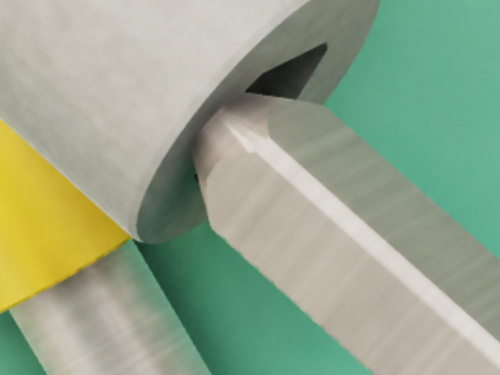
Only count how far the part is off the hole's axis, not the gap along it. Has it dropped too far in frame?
Yes

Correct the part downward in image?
No

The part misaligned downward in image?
Yes

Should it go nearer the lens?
No

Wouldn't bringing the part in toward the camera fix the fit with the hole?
No
